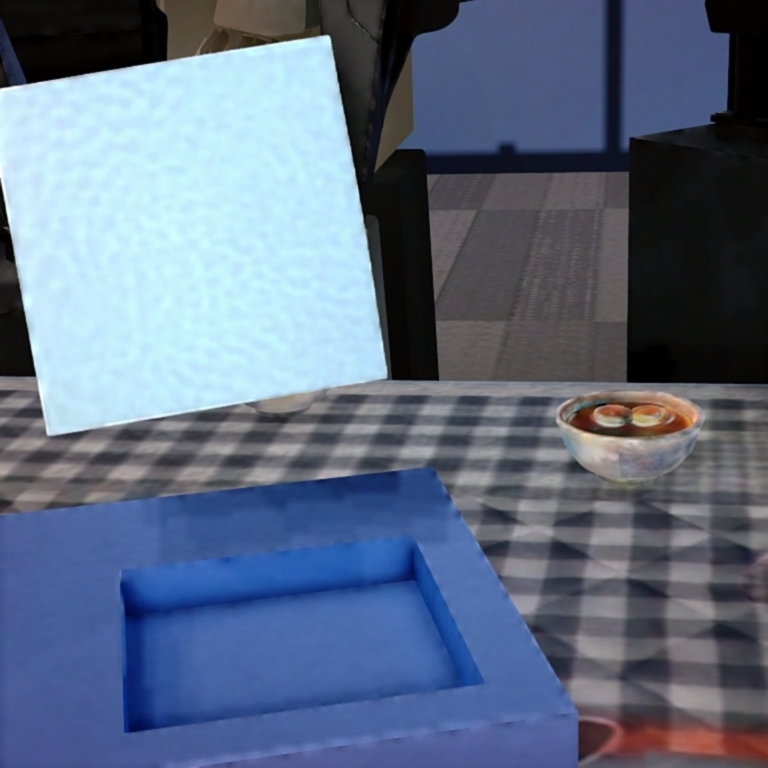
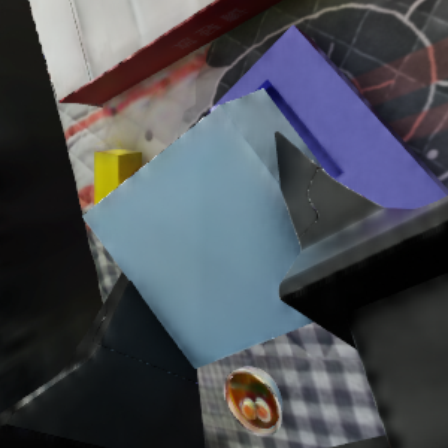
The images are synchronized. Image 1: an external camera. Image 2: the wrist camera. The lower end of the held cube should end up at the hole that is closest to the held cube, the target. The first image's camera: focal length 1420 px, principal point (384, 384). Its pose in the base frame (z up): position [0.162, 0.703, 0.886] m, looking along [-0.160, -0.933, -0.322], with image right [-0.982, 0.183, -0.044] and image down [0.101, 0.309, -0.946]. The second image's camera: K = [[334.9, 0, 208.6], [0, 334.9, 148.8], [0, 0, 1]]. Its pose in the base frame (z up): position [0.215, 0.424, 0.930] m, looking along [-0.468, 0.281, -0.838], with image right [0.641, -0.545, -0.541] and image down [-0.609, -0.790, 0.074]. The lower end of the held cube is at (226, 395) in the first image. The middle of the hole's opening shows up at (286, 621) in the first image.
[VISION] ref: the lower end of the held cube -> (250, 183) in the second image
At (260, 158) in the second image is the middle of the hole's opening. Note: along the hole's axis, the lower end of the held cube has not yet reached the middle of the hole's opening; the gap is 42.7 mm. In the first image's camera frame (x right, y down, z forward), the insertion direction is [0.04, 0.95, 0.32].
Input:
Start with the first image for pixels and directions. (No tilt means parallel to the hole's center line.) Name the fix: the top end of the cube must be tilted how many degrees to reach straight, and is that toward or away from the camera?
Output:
15 degrees toward the camera
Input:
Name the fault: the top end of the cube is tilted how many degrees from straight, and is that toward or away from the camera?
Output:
15 degrees away from the camera
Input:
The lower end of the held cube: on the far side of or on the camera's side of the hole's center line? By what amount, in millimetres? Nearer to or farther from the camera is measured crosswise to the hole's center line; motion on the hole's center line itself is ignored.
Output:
far side, 13.3 mm
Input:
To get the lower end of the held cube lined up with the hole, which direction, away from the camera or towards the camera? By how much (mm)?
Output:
towards, 13.3 mm
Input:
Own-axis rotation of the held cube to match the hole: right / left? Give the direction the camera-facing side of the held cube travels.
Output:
right
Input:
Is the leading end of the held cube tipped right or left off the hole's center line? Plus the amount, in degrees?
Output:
right, 5 degrees
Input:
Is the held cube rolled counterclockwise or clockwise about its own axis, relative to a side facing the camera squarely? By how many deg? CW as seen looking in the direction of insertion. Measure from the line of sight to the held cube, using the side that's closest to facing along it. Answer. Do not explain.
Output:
clockwise, 3 degrees
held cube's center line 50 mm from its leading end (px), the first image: (181, 136)
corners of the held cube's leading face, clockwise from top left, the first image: (45, 437), (94, 408), (369, 362), (389, 378)
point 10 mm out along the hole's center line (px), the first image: (282, 575)
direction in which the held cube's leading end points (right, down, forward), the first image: [0.16, 0.98, 0.07]
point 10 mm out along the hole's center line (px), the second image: (253, 160)
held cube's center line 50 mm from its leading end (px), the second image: (215, 238)
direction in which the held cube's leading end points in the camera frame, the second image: [0.33, -0.24, 0.91]
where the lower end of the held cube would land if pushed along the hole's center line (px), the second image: (284, 171)
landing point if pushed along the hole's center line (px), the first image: (243, 594)
